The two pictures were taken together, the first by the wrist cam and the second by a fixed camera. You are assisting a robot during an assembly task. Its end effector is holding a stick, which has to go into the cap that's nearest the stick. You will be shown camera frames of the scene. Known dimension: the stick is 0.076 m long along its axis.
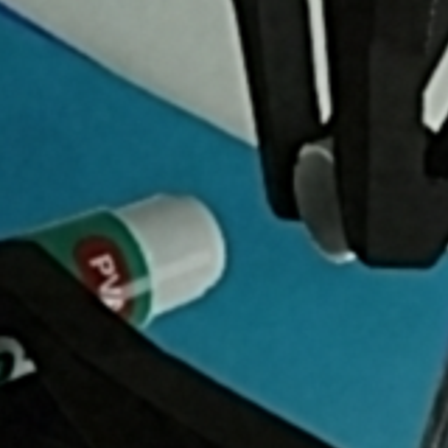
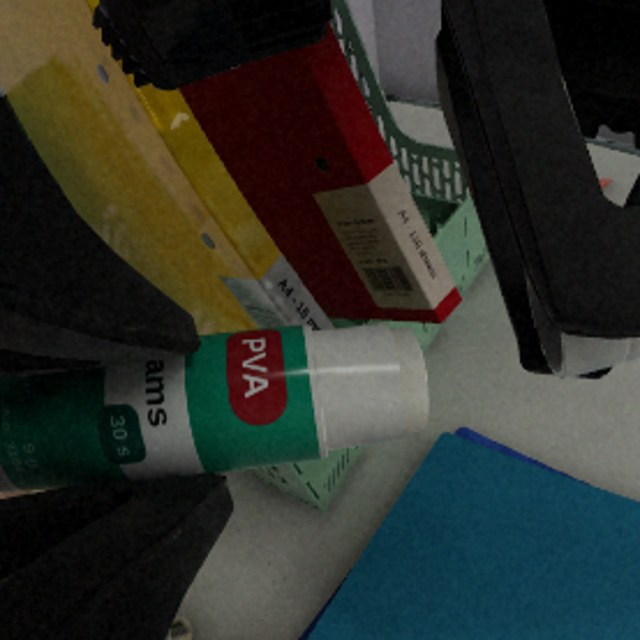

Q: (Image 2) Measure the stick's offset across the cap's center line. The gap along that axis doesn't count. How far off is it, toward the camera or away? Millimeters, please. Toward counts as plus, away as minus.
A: -5.9 mm
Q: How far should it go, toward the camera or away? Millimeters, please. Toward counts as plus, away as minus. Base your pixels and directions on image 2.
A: +5.9 mm
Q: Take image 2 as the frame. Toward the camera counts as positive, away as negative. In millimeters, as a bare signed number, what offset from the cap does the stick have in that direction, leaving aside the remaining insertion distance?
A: -5.9
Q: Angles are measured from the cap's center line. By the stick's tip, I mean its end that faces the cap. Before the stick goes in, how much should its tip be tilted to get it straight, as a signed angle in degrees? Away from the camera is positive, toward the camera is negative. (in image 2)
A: -15°
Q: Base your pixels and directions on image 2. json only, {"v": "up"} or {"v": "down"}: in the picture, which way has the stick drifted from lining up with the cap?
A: {"v": "down"}
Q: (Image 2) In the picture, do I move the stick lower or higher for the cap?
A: Move it higher in the picture.
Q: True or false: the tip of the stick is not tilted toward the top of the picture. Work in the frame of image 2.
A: True
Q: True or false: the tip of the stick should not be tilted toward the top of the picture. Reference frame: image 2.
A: False
